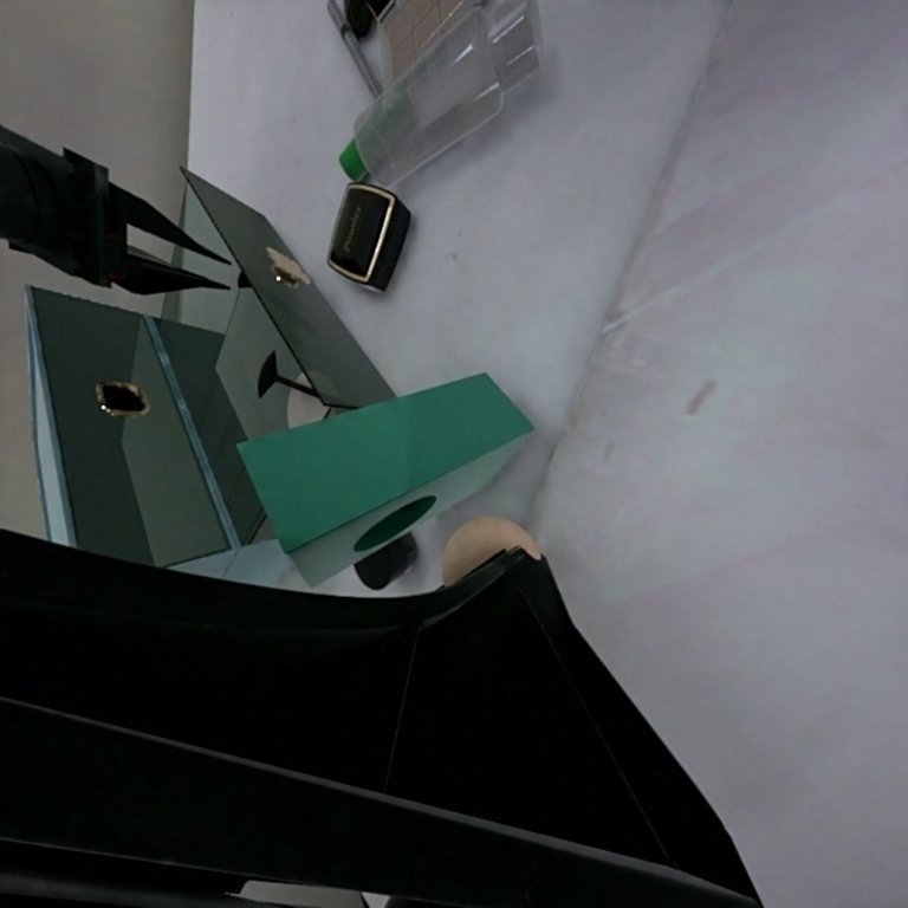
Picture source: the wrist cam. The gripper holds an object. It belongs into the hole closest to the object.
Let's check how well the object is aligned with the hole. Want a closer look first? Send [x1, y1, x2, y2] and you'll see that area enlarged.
[290, 320, 630, 660]
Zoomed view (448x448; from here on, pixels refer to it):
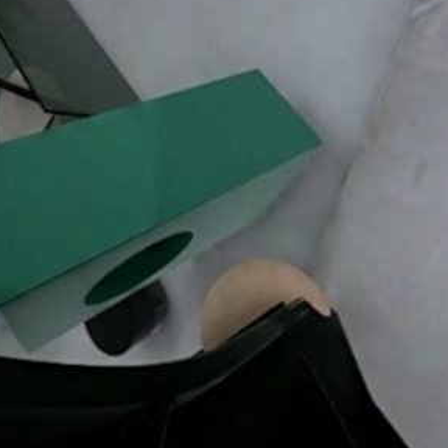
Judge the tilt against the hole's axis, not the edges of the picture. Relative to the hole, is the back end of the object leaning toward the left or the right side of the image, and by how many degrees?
Toward the left side, 2 degrees
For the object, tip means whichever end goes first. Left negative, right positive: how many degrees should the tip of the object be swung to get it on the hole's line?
-2°
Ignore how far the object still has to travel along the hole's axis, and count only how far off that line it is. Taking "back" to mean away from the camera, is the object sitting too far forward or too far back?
too far forward
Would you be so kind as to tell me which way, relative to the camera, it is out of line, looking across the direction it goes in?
Toward the camera
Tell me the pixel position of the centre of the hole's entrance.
[142, 268]
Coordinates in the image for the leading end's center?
[229, 269]
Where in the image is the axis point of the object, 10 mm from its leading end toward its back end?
[247, 297]
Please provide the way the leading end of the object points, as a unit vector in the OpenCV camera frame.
[-0.54, -0.78, 0.30]
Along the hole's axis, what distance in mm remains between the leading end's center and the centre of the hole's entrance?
19.8 mm
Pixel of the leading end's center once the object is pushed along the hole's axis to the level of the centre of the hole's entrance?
[195, 220]
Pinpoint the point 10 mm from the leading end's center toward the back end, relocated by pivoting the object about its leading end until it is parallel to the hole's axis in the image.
[247, 296]
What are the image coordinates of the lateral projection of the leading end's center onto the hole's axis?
[171, 316]
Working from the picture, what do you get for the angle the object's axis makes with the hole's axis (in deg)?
2
